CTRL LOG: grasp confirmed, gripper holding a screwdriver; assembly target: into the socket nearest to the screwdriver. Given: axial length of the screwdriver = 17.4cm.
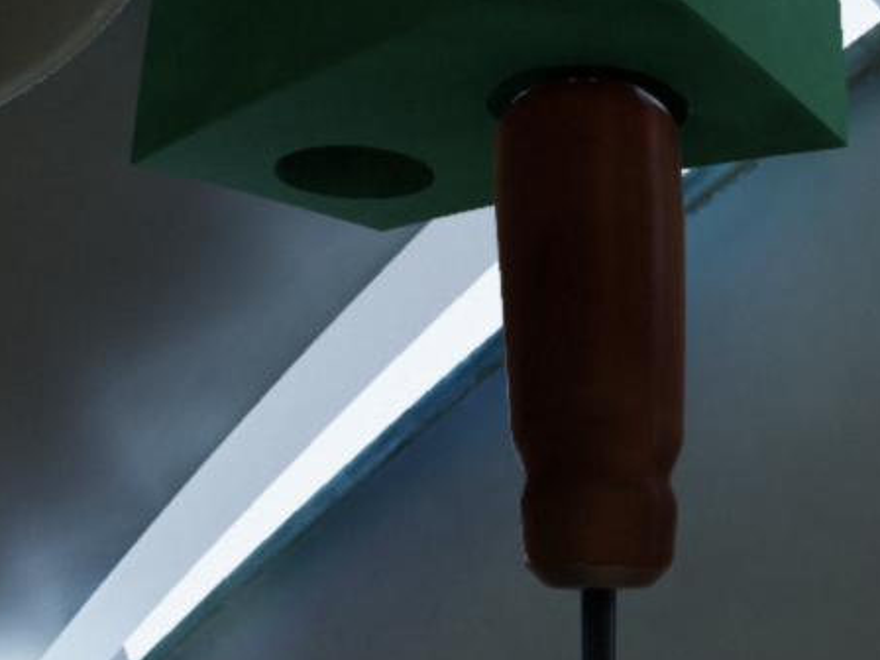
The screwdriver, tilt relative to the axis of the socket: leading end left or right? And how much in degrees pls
Left, 4°
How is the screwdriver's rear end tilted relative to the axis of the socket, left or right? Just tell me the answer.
Right
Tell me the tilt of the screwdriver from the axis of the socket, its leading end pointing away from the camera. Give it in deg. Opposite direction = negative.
+5
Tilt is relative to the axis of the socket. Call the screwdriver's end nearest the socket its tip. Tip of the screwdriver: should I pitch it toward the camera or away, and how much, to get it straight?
Toward, 5°
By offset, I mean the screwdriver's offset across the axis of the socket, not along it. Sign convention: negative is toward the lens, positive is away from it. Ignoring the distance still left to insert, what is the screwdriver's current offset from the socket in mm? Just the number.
-5.4
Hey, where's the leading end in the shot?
(584, 115)
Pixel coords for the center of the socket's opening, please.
(587, 108)
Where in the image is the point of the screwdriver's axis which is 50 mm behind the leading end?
(595, 373)
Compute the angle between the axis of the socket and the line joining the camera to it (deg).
66°
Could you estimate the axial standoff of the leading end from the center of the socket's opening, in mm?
4.0 mm
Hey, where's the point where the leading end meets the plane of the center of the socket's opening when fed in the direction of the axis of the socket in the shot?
(585, 96)
